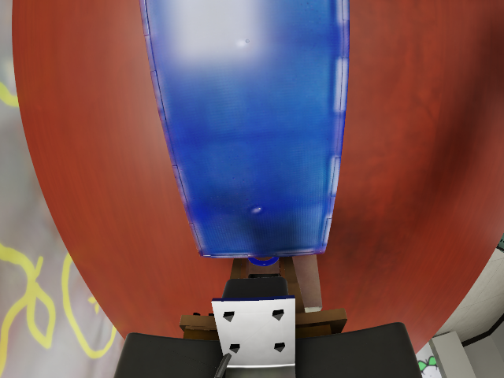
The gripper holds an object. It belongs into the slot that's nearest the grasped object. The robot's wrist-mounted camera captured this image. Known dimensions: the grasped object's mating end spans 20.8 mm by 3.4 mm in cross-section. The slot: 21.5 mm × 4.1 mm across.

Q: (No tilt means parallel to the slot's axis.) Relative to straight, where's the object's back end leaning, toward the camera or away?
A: It's leaning away from the camera.
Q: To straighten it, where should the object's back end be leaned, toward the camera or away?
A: It should be leaned toward the camera.
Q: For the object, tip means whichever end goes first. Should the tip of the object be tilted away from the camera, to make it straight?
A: Yes
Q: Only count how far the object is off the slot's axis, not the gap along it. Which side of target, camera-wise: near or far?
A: Far.
